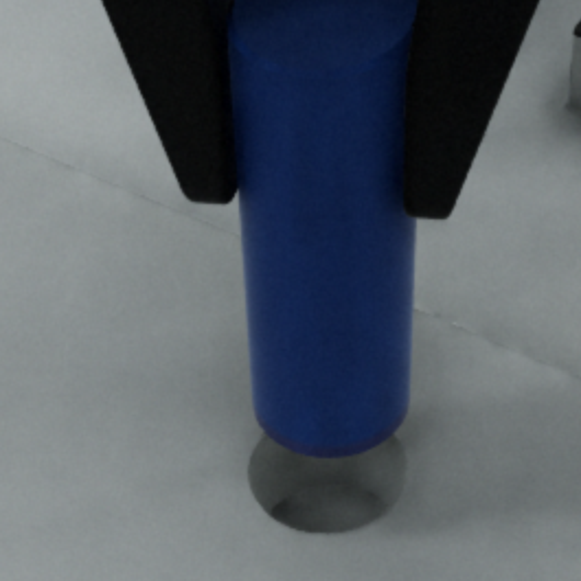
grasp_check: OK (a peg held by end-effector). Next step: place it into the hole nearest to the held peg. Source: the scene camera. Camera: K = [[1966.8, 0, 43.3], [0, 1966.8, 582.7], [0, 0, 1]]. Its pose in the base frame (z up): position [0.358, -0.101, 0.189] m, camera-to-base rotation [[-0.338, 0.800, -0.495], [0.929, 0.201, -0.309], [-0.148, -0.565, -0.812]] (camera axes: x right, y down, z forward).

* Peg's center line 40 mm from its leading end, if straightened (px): (316, 100)
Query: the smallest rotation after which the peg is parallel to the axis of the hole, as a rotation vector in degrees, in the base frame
[0, 0, 0]
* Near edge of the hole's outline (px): (330, 532)
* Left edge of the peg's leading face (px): (251, 403)
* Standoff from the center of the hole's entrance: 1.2 cm
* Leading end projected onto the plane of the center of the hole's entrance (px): (334, 474)
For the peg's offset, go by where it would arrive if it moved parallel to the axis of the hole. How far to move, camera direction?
1 mm away from the camera.
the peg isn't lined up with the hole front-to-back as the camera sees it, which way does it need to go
back, away from the camera
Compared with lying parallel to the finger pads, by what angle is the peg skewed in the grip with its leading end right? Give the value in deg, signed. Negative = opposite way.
-1
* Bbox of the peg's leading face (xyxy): [252, 340, 410, 461]
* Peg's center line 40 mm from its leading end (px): (320, 100)
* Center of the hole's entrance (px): (327, 469)
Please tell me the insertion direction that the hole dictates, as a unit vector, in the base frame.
[0.00, 0.00, -1.00]
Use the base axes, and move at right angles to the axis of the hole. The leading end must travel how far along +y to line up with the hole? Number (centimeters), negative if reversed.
-0.1
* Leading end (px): (330, 399)
